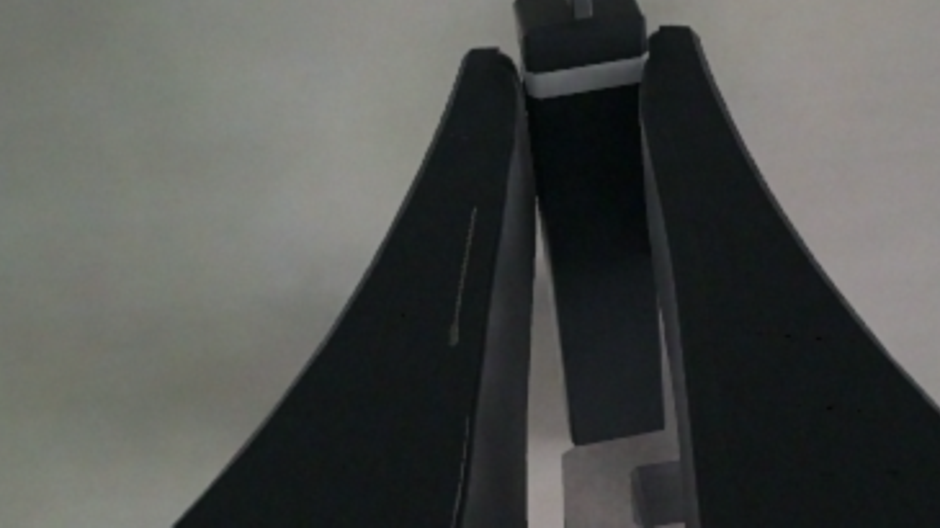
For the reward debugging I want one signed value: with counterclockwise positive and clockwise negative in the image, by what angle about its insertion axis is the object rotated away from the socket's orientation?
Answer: 8°

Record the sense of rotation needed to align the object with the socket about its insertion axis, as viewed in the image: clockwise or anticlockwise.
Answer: clockwise

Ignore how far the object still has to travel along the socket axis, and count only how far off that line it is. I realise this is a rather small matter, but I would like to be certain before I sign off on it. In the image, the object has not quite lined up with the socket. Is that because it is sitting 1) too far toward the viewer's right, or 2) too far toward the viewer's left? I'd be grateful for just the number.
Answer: 2

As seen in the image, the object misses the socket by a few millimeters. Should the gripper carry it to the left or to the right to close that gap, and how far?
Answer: To the right, 6.9 mm

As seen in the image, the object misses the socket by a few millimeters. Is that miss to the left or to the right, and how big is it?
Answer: To the left, 6.9 mm

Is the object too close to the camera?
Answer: No.

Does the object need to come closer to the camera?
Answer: Yes.

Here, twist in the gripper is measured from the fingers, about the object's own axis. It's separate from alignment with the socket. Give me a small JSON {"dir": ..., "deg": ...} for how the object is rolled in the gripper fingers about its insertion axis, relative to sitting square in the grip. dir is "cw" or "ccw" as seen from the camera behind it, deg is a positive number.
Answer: {"dir": "ccw", "deg": 11}

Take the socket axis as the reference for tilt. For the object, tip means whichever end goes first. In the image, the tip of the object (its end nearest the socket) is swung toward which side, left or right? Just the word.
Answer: left

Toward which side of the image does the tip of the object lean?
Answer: Left
